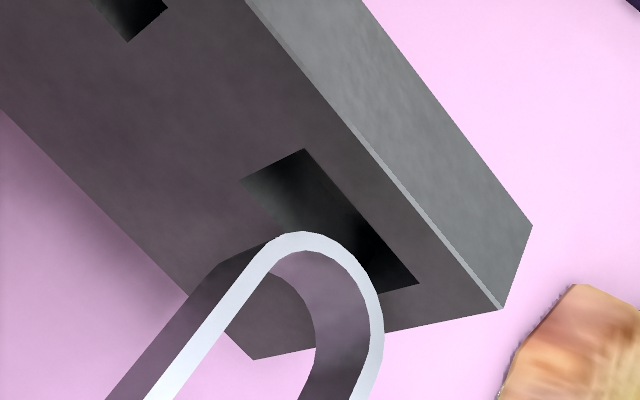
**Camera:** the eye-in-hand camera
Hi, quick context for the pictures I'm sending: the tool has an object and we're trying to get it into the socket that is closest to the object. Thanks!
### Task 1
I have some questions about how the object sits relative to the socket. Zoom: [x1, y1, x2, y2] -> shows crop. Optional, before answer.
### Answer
[140, 40, 500, 400]
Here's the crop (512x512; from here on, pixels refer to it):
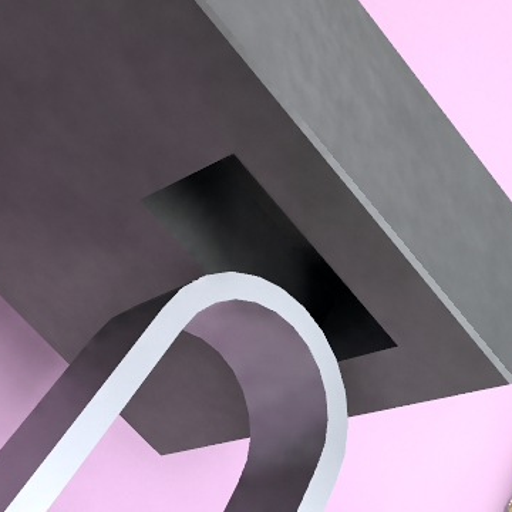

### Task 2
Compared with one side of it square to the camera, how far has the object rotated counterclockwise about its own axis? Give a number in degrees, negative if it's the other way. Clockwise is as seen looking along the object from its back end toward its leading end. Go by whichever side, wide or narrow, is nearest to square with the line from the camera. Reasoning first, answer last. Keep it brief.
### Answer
Across its leading end, its midline runs from [225, 279] to [305, 363]
Square to the camera, that would run from [213, 289] to [318, 354]
So it's rolled about 25° clockwise
So: -25

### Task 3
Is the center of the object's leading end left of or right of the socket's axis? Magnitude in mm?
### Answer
2.2 mm right

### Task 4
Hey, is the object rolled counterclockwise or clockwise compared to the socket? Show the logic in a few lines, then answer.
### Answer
Across its leading end, its midline runs from [225, 279] to [305, 363]
Matched to the socket, that would run from [227, 278] to [303, 364]
So it's rolled about 2° counterclockwise
So: counterclockwise

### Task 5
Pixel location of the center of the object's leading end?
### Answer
[266, 322]

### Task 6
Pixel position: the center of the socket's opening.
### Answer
[267, 272]

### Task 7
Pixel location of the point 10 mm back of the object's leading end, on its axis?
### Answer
[212, 409]

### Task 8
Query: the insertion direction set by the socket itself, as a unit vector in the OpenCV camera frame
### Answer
[0.42, -0.64, 0.64]

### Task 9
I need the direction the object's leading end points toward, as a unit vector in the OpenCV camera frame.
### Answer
[0.43, -0.64, 0.63]

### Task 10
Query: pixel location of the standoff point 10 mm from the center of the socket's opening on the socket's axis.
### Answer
[219, 350]

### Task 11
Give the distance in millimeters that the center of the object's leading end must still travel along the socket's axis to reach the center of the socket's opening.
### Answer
6.9 mm

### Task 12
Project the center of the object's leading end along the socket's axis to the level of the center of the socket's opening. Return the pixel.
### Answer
[298, 267]

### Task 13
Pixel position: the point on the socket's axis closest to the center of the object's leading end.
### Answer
[235, 325]
